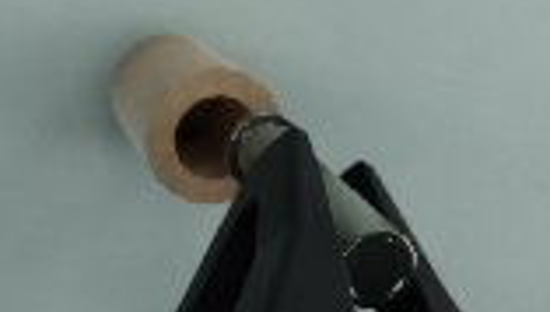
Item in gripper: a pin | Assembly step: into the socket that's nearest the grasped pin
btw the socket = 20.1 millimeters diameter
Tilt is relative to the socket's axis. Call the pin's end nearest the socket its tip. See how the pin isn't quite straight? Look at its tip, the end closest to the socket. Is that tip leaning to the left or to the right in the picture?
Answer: Right
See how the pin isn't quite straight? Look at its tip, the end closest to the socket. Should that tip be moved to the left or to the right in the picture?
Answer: Left
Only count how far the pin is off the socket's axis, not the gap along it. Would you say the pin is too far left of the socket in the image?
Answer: No
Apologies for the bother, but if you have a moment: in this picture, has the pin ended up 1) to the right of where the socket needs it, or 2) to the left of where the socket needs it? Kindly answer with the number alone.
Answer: 1
